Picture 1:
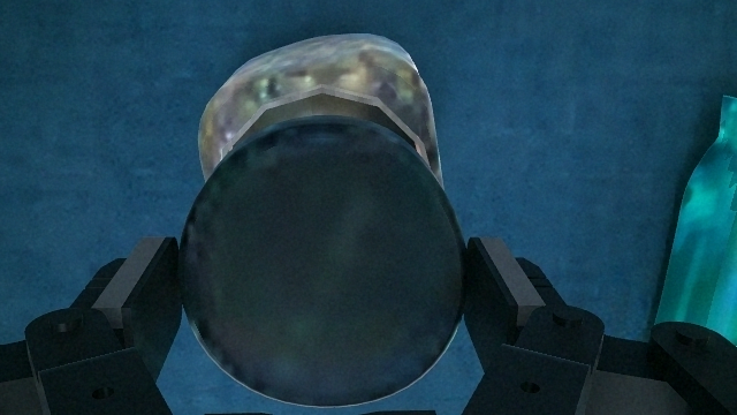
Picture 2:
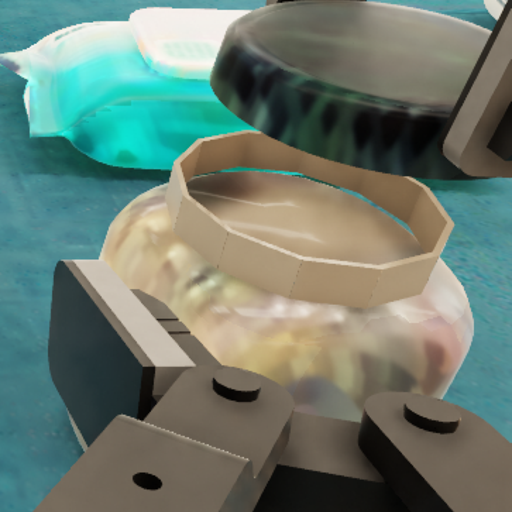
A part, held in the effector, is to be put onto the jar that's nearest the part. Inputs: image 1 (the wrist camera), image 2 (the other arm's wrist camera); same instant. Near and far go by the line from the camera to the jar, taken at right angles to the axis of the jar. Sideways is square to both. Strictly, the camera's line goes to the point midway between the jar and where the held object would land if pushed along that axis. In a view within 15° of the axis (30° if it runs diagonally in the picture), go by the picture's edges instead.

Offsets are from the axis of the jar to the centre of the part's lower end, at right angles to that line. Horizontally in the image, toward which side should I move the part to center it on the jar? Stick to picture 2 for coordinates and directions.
The left.

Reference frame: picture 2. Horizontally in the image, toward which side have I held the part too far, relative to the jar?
The right.

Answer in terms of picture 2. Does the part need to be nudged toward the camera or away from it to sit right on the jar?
Toward it

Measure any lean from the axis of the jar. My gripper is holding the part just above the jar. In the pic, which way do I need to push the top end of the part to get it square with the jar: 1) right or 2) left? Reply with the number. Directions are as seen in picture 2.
2

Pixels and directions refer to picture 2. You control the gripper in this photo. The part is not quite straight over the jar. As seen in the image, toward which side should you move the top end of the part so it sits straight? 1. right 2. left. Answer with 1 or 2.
2

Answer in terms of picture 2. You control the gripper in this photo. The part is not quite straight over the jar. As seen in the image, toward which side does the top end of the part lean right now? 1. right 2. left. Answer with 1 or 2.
1
